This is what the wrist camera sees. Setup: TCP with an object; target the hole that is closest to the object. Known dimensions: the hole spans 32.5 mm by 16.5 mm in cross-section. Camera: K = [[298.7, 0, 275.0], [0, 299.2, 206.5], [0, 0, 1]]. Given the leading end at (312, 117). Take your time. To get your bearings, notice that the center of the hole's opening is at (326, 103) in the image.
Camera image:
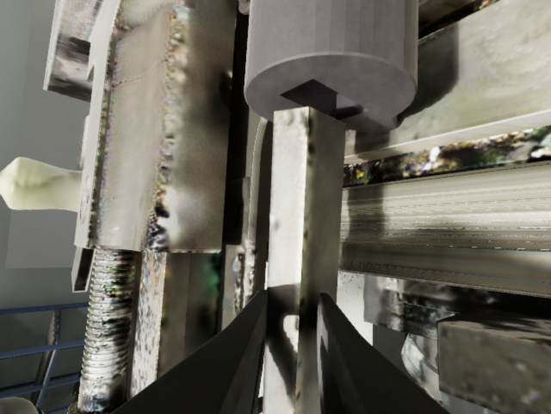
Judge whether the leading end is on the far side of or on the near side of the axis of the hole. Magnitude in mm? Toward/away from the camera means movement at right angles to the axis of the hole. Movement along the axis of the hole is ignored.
Far side, 2.1 mm
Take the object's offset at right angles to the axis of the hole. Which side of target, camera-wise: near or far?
Far.
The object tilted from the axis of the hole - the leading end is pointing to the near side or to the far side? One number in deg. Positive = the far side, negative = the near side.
-9
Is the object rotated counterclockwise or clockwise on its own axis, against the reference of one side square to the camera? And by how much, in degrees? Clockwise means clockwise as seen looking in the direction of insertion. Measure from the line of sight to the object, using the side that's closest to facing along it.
Counterclockwise, 30 deg
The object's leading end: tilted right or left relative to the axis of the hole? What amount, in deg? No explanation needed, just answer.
0 deg
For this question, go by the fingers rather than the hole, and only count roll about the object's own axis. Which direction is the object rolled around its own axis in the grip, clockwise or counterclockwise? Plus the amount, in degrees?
Counterclockwise, 33 deg
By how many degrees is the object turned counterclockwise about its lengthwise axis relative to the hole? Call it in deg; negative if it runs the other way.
-14
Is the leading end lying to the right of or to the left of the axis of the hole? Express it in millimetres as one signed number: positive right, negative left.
-4.8
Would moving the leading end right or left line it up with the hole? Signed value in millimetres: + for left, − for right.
-4.8
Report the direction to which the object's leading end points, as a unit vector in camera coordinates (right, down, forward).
[0.04, -1.00, -0.07]
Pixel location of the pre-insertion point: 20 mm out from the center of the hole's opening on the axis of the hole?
(323, 155)
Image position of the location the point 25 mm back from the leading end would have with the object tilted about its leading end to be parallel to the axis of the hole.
(309, 182)
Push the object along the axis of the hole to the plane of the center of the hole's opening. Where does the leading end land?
(313, 105)
